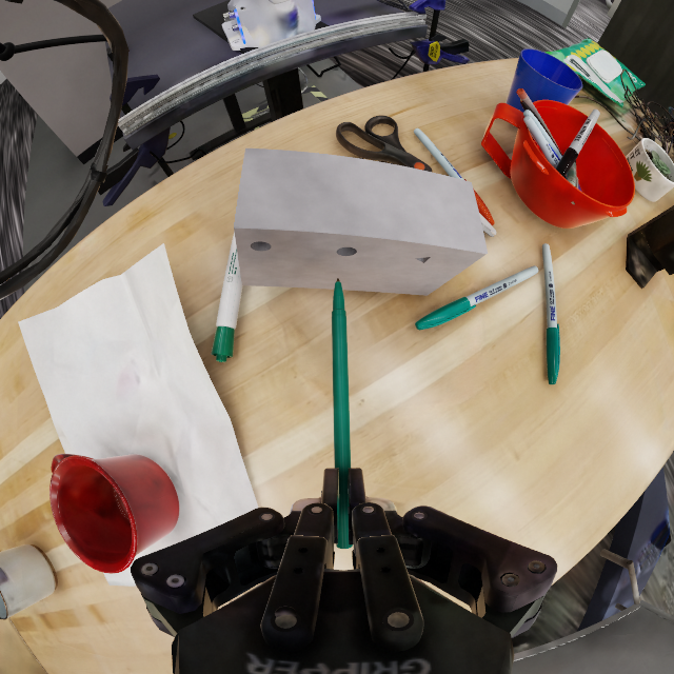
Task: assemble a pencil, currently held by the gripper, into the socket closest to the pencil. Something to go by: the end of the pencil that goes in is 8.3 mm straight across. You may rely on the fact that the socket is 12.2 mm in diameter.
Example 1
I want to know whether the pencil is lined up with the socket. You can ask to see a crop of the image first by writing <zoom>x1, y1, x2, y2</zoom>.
<zoom>270, 220, 380, 330</zoom>
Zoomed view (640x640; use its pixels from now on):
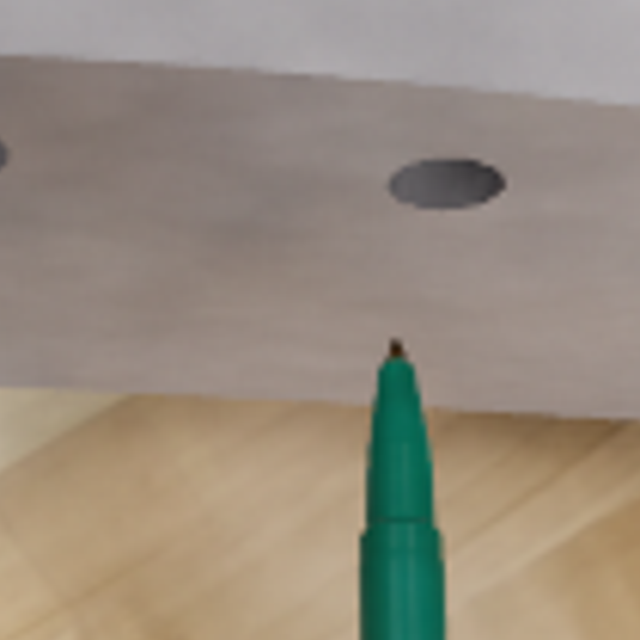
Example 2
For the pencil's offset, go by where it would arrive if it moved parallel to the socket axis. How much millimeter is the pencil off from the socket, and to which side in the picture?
5.6 mm to the left
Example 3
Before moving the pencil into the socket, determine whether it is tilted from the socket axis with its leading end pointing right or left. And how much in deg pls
0 deg
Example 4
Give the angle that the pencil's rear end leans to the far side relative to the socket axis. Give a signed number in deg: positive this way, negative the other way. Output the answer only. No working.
-7
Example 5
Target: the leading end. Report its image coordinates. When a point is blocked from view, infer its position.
(396, 339)
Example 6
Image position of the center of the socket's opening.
(446, 184)
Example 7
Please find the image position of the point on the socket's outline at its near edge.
(446, 157)
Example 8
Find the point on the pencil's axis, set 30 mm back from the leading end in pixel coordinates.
(403, 619)
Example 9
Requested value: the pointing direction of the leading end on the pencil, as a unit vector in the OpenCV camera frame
[-0.02, -0.95, 0.32]
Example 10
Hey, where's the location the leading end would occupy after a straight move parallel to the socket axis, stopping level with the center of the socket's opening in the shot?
(392, 183)
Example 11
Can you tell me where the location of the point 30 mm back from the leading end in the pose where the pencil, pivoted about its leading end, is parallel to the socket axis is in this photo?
(402, 630)
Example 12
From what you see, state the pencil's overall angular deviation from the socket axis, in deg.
7 deg
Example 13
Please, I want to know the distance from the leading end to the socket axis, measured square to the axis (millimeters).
5.6 mm
